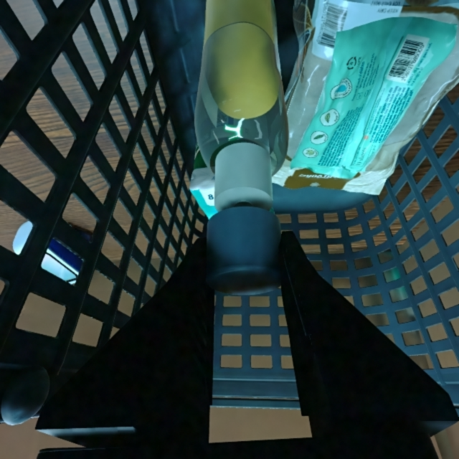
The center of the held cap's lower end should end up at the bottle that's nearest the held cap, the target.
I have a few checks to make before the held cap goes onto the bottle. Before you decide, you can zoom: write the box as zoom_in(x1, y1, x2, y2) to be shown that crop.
zoom_in(160, 160, 330, 330)
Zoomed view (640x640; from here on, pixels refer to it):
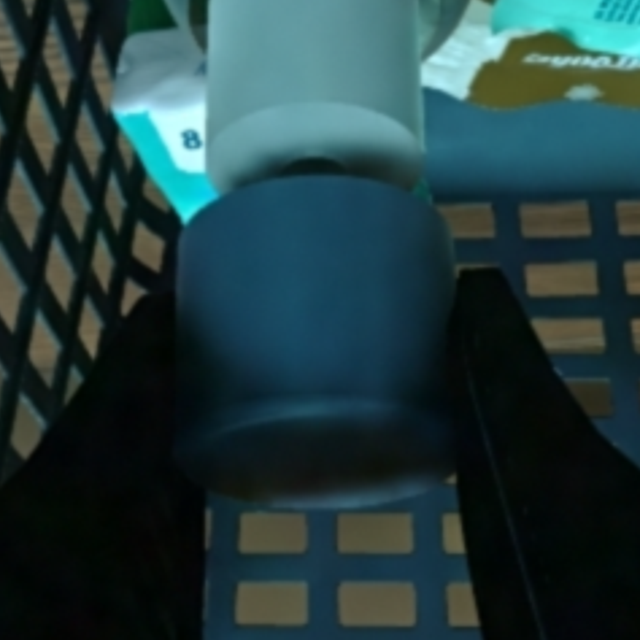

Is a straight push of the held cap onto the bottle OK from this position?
No. Move the held cap 3 mm towards the camera. Then guide it straight on.

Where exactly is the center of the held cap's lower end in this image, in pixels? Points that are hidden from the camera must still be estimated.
(314, 252)

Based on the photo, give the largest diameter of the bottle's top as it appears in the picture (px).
223 px

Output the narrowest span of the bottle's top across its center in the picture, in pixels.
123 px

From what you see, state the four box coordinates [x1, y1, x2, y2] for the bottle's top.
[203, 108, 426, 231]

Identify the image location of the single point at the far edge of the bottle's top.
(314, 232)

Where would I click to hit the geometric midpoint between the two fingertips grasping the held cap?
(319, 319)

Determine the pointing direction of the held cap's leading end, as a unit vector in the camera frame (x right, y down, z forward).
[0.00, -0.87, 0.50]

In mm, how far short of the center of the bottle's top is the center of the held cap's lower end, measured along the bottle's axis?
9 mm

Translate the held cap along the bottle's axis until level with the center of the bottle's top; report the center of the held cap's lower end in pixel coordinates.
(314, 190)
